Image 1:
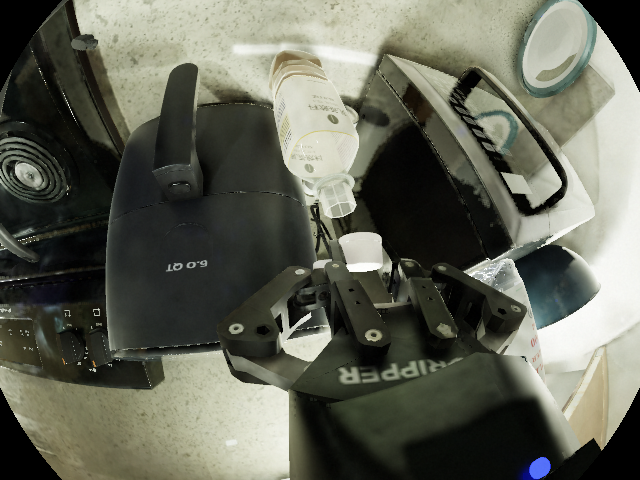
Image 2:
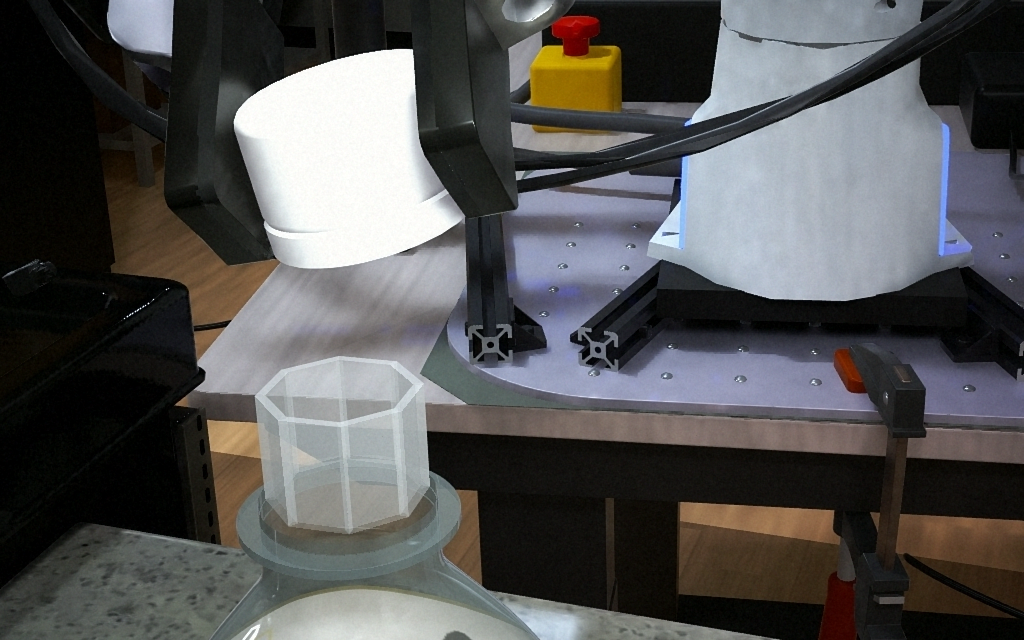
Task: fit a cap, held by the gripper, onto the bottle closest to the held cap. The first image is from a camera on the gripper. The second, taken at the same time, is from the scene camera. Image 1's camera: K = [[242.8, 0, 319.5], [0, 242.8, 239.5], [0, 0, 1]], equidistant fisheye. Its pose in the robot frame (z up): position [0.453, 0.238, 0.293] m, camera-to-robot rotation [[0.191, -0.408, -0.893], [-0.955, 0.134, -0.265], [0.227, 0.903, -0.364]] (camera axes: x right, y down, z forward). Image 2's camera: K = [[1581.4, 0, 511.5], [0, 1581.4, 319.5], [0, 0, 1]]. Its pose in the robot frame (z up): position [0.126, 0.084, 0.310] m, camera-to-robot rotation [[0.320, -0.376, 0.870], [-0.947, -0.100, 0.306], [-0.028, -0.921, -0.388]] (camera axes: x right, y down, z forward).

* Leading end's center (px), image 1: (359,239)
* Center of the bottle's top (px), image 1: (340,210)
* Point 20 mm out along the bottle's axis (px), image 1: (348,235)
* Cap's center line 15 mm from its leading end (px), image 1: (361,260)
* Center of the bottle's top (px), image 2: (339,389)
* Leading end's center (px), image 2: (376,221)
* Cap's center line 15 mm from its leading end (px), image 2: (344,119)
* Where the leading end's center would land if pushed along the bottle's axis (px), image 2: (387,388)
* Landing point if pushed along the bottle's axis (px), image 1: (349,207)

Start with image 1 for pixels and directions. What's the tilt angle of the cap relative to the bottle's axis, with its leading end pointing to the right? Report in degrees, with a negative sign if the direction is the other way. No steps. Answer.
13.0
